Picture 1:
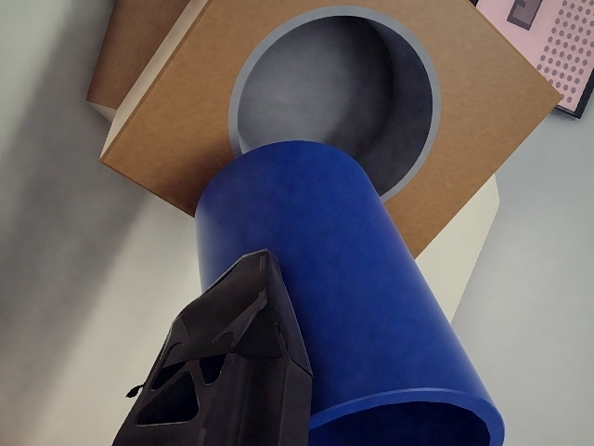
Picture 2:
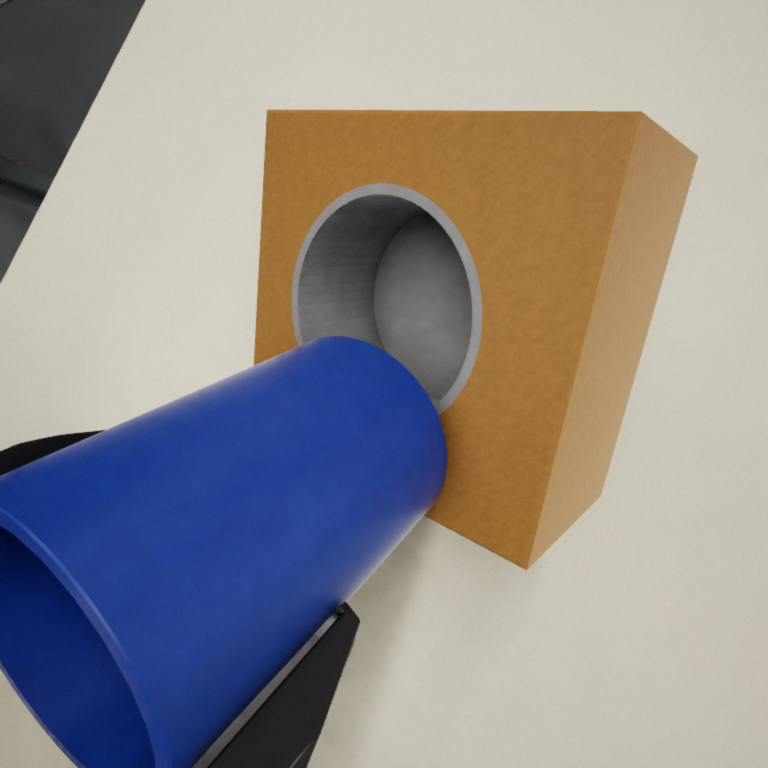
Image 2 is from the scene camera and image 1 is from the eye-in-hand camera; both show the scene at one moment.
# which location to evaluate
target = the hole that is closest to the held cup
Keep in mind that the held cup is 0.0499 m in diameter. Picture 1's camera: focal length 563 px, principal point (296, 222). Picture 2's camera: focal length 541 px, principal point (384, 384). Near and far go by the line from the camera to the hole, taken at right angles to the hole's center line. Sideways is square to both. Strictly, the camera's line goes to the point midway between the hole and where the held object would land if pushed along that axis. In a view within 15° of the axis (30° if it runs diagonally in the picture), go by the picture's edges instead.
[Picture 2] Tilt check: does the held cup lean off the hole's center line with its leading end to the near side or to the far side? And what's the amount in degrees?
far side, 4°

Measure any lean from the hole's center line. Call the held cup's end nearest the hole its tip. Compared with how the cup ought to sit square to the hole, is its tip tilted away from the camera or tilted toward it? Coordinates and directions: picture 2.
Away from the camera

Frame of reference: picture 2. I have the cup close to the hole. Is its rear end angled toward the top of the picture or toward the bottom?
Bottom

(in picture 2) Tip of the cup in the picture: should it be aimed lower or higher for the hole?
lower

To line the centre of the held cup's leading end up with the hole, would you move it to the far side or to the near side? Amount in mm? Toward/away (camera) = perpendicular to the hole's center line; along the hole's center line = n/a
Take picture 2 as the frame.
near side, 9.6 mm

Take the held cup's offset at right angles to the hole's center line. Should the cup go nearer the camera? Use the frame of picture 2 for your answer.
Yes

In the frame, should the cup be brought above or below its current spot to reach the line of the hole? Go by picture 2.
Above
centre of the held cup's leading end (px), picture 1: (286, 220)
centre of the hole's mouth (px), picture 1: (337, 121)
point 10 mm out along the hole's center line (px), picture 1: (347, 133)
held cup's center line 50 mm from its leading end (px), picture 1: (333, 367)
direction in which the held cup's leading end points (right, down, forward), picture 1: [-0.21, -0.61, 0.76]
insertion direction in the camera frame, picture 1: [-0.18, -0.45, 0.88]
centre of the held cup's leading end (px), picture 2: (354, 435)
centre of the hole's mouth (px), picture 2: (373, 312)
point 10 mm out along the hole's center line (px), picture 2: (345, 315)
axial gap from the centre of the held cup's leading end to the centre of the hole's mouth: 6.6 mm
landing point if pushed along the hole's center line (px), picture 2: (371, 429)
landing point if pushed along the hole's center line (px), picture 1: (282, 210)
